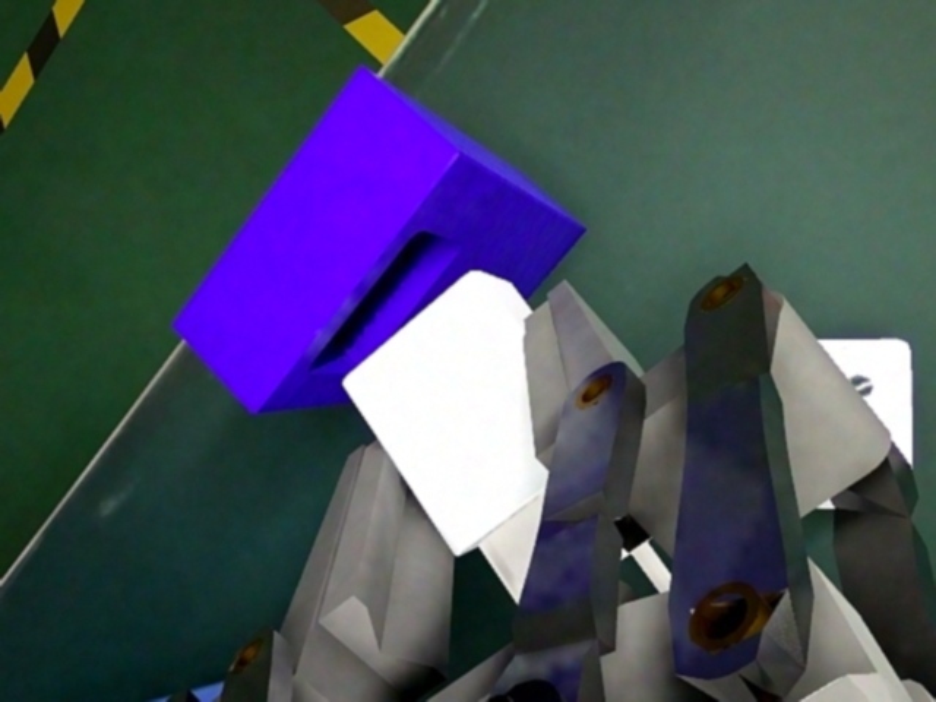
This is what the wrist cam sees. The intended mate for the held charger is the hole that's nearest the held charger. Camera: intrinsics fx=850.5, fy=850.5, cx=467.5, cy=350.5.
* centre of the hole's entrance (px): (387, 306)
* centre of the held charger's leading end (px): (427, 330)
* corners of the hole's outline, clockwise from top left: (418, 228), (465, 244), (361, 371), (302, 374)
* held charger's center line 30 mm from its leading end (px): (508, 445)
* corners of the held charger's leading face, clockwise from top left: (335, 383), (472, 266), (512, 281), (389, 384)
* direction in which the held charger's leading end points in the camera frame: [-0.56, -0.79, 0.25]
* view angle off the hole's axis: 69 degrees
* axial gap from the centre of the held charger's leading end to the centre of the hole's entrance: 9 mm
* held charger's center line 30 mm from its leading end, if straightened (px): (528, 428)
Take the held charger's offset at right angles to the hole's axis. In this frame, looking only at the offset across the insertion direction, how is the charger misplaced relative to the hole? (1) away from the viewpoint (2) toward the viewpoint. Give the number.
1
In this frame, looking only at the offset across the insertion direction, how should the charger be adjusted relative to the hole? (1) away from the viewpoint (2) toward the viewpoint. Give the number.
2
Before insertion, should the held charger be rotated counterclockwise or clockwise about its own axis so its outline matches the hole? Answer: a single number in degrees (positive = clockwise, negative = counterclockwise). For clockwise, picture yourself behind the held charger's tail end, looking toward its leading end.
-1
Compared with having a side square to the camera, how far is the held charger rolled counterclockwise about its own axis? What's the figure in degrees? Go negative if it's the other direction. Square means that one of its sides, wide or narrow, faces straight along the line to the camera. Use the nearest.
17
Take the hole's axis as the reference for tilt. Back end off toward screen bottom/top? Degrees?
Toward screen bottom, 10°
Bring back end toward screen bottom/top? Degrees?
Toward screen top, 10°
